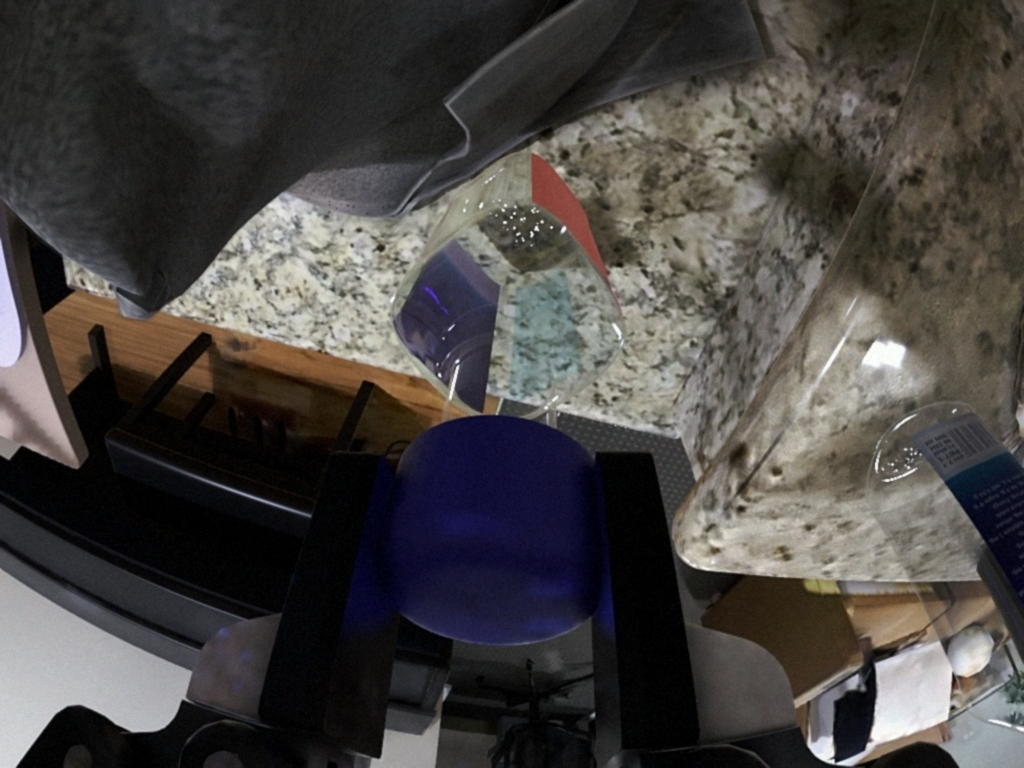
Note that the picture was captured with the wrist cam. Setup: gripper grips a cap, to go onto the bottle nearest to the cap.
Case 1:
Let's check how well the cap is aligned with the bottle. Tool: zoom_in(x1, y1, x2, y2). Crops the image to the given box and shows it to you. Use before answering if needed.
zoom_in(280, 150, 790, 660)
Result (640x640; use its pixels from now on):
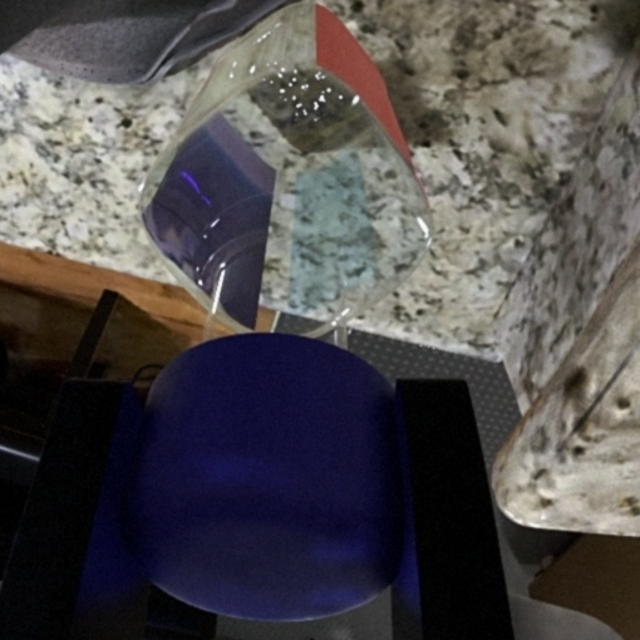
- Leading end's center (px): (274, 428)
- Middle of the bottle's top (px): (274, 349)
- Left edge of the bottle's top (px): (201, 343)
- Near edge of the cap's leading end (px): (282, 330)
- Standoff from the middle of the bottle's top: 32 mm
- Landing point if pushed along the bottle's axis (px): (284, 281)
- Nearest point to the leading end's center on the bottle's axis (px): (263, 497)

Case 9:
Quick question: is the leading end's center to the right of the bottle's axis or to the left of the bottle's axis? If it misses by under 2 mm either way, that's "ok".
ok

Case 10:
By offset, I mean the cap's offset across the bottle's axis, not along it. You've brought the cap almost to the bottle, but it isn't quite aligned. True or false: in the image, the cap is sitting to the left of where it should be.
False

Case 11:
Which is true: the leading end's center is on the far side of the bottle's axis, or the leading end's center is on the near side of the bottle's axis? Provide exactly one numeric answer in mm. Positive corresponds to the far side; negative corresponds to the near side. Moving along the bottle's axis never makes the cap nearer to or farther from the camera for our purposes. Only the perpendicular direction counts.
-14

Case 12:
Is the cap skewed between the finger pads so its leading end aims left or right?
Right

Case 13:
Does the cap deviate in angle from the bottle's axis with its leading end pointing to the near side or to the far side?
Near side
